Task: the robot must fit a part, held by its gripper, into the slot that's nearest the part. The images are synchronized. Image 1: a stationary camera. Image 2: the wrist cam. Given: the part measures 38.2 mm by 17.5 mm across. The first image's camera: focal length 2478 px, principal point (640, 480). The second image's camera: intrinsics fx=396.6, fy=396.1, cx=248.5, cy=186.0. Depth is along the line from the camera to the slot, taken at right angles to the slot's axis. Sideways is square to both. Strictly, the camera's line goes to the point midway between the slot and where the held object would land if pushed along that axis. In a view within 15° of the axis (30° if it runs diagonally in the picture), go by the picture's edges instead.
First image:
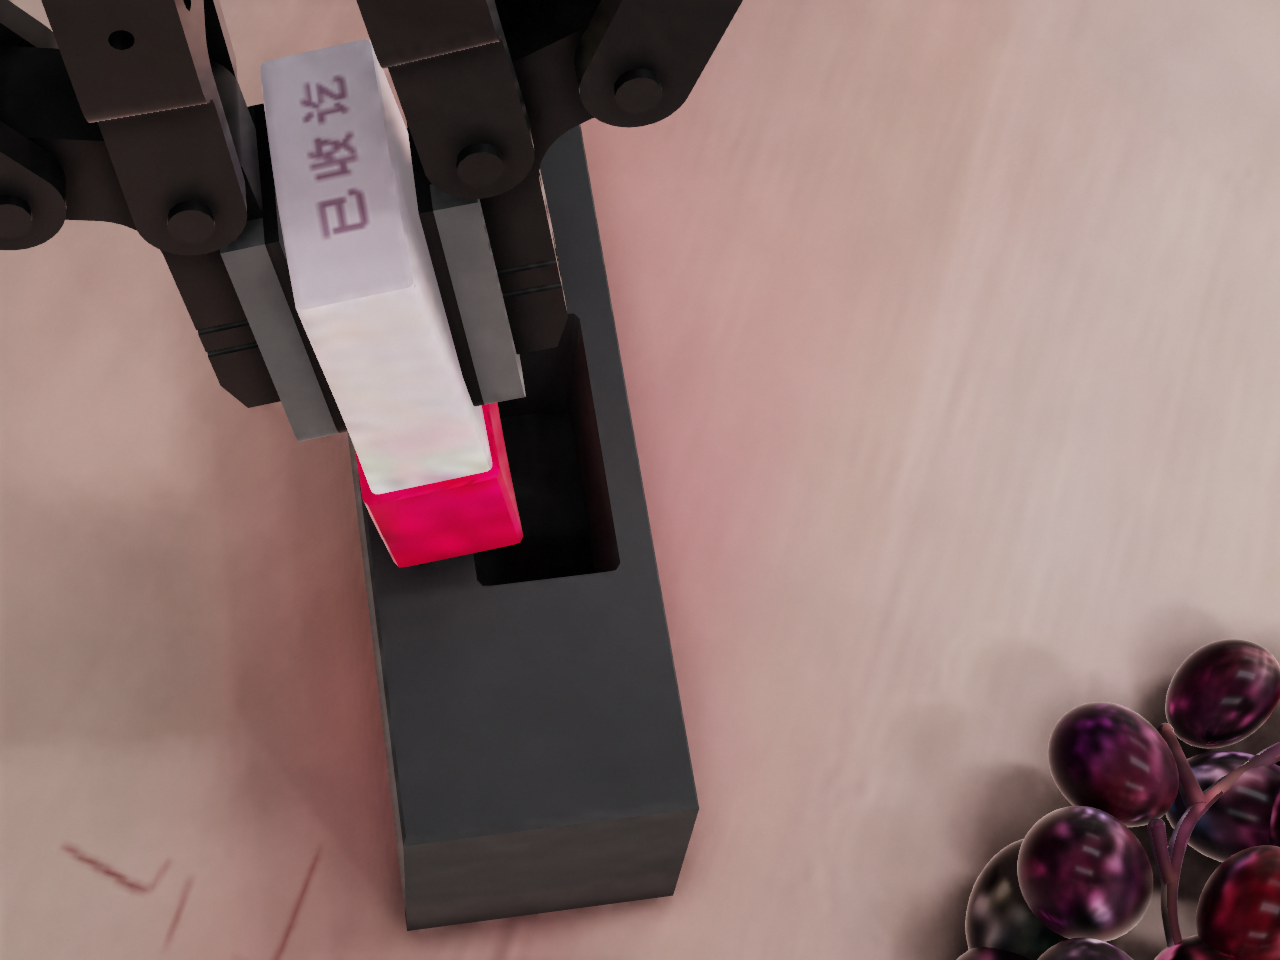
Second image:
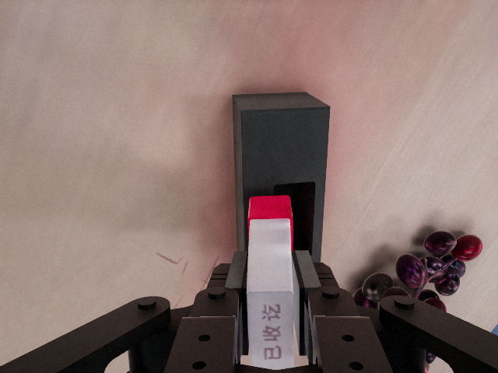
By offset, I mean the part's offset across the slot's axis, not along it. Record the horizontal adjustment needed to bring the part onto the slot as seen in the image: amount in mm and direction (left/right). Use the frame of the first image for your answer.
12.4 mm right
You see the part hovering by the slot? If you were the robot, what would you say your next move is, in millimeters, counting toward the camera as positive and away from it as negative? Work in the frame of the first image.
-2.5 mm
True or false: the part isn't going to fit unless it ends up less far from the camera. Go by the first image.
False
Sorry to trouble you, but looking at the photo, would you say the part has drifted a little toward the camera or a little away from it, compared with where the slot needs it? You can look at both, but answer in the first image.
toward
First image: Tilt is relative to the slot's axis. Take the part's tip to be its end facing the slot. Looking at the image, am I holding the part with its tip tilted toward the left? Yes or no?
No
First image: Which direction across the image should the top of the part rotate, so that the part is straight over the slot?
Right
